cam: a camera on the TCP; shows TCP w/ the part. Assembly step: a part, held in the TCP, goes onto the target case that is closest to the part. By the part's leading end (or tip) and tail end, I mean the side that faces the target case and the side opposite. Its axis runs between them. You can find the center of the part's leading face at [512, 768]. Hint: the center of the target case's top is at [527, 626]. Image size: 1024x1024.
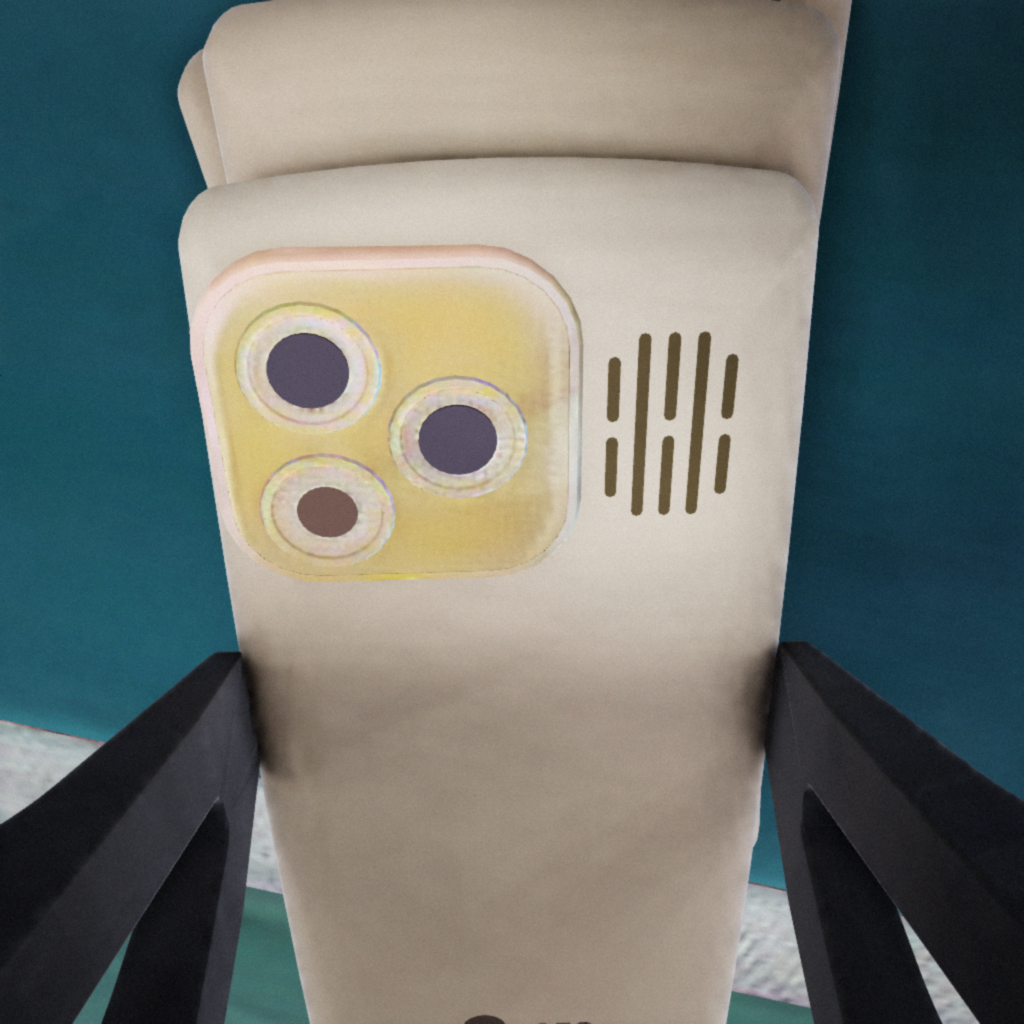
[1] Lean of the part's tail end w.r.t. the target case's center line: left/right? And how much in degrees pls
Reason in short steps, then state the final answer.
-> Leading end at [512, 768]
10 mm back along its center line: [514, 838]
If it were straight, that would be at [499, 847]
The difference has a component of 13.6 px right
At about 9.48 px/mm, that's 13.6 / 9.48 = 1.4 mm
Its tail end leans asin(1.4 / 10) = 8° that way, so its leading end points left
Answer: Right, 8°
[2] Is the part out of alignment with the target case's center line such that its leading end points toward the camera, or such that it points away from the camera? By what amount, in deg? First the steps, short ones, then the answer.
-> Leading end at [512, 768]
10 mm back along its center line: [514, 838]
If it were straight, that would be at [499, 847]
The difference has a component of 8.7 px toward the camera
At about 5.11 px/mm, that's 8.7 / 5.11 = 1.7 mm
Its tail end leans asin(1.7 / 10) = 10° that way, so its leading end points away from the camera
Answer: Away, 10°
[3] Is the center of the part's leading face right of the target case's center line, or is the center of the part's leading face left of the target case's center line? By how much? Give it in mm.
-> Right, 1.0 mm
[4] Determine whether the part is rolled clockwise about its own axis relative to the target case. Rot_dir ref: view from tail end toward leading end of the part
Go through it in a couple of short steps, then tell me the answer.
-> Across its leading end, its midline runs from [265, 776] to [758, 760]
Matched to the target case, that would run from [266, 782] to [759, 755]
So it's rolled about 2° clockwise
Answer: Yes
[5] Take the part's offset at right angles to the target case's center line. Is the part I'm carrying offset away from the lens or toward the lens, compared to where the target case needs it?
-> It's offset away from the lens.
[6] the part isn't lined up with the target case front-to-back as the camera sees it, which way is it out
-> back, away from the camera
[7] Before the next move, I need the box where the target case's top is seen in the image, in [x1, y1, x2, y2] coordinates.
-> [203, 80, 793, 924]
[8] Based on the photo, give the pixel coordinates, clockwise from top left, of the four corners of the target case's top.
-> [203, 84], [793, 80], [705, 924], [398, 893]
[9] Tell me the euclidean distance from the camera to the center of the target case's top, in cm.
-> 13.4 cm
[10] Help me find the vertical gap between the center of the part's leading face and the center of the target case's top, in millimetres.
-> 14.3 mm
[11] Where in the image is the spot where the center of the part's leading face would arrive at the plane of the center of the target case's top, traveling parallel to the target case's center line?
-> [528, 671]
